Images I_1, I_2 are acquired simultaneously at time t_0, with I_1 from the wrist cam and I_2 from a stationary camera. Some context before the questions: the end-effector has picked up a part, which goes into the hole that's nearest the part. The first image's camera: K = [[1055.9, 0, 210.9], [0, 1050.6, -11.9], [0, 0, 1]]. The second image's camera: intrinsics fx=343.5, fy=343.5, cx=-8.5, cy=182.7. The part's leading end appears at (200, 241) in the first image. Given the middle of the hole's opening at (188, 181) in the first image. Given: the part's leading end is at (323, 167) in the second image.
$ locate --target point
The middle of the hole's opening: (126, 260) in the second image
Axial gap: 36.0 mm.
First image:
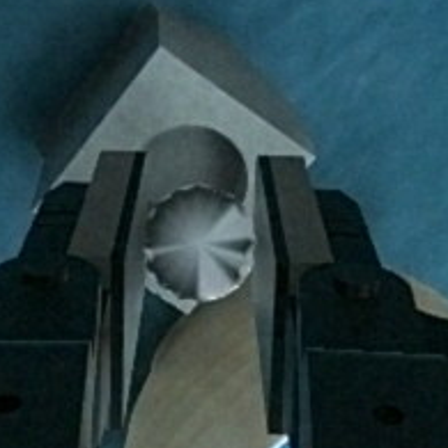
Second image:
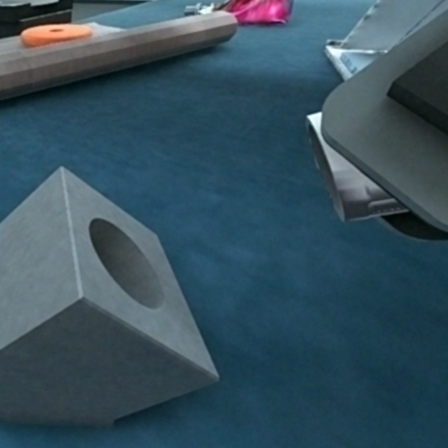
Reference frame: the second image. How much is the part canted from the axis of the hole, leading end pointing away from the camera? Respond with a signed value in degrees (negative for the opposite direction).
-0.2
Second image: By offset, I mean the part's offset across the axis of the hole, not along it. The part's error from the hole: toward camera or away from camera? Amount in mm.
Toward camera, 1.0 mm.
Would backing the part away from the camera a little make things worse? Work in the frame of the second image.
No
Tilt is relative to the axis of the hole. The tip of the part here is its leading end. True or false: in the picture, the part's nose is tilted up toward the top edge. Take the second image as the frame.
True
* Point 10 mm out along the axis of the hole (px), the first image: (190, 202)
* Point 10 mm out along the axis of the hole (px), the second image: (165, 234)
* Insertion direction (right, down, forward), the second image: [-0.59, 0.63, 0.50]
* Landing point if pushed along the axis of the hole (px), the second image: (138, 279)
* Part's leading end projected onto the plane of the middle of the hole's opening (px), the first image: (191, 157)
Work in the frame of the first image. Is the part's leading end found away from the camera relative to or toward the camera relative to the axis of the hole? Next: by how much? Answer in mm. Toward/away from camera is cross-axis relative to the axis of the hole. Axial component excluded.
Toward, 4.6 mm
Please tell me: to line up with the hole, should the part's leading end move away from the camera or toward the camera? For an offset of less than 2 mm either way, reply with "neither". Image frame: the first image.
Away
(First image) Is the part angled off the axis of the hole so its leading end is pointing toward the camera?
No
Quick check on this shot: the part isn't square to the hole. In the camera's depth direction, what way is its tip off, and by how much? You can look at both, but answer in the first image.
Away from the camera, 24.7°
